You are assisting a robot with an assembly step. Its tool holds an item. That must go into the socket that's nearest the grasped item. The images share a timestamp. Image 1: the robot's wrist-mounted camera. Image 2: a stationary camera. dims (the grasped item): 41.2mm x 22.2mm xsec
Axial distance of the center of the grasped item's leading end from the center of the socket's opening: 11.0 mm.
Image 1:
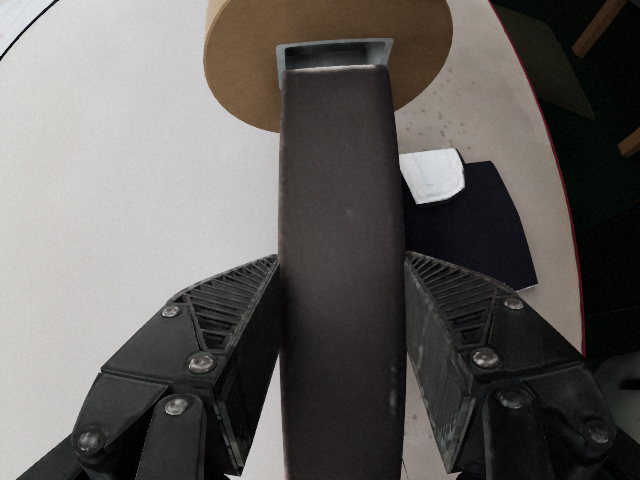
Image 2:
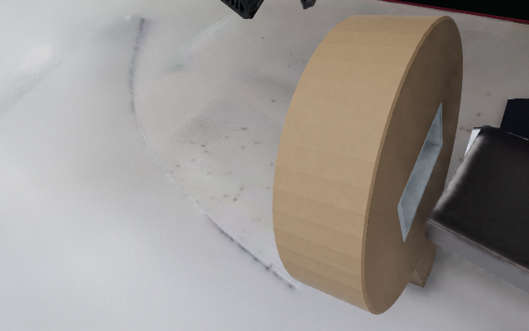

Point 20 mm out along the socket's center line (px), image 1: [345, 95]
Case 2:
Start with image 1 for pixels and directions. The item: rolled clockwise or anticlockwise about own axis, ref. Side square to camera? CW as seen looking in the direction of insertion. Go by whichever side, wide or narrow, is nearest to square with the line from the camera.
Anticlockwise
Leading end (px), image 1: [336, 80]
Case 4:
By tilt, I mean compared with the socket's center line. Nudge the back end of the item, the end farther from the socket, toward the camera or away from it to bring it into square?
Toward the camera
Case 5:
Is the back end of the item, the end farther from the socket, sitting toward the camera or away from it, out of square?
Away from it
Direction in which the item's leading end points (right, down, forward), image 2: [-0.76, -0.43, 0.48]
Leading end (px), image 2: [452, 182]
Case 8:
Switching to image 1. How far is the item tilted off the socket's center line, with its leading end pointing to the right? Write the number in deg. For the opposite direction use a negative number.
12
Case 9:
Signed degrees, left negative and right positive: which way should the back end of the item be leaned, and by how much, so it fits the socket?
+12°
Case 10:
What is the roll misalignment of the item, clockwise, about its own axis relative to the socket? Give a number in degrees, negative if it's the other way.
-10
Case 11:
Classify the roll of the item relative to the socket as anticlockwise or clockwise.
Anticlockwise
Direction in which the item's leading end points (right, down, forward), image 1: [-0.01, -0.99, 0.13]
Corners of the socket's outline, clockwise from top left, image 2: [439, 109], [440, 148], [406, 234], [401, 201]
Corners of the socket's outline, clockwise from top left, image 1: [284, 47], [386, 41], [376, 78], [286, 86]
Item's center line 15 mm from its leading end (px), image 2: [495, 202]
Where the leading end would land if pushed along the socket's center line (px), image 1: [330, 63]
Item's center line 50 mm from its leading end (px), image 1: [340, 195]
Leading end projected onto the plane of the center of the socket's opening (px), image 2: [421, 175]
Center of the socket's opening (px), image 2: [422, 171]
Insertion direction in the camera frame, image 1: [-0.19, -0.94, 0.28]
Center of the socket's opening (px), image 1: [334, 63]
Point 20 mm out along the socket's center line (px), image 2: [481, 184]
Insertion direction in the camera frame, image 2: [-0.81, -0.22, 0.55]
